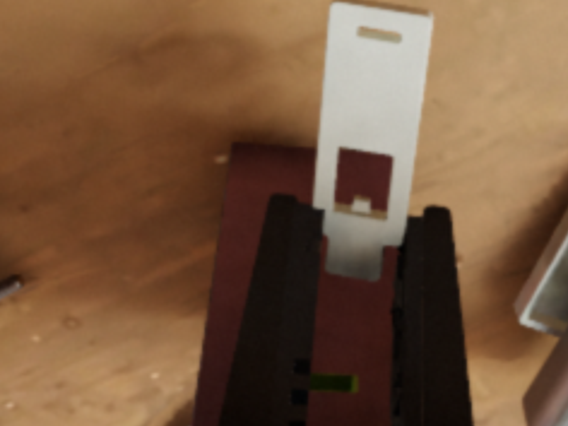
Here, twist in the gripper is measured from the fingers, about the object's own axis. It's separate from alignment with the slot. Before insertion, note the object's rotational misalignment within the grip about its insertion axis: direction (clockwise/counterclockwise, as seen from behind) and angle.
Clockwise, 9°
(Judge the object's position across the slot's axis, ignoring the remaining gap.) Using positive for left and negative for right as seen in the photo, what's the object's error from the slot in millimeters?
-4 mm
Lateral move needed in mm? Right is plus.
-4 mm
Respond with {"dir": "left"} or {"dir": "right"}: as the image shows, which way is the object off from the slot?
{"dir": "right"}
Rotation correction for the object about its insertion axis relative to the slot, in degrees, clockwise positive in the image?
-11
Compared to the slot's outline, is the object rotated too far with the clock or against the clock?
with
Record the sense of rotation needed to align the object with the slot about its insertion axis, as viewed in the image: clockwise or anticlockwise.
anticlockwise
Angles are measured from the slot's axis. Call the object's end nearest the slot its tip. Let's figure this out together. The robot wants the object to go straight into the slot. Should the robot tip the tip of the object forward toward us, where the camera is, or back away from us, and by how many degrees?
Back away from us, 8 degrees.
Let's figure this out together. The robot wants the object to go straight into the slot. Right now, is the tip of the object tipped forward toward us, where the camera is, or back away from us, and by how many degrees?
Forward toward us, 8 degrees.
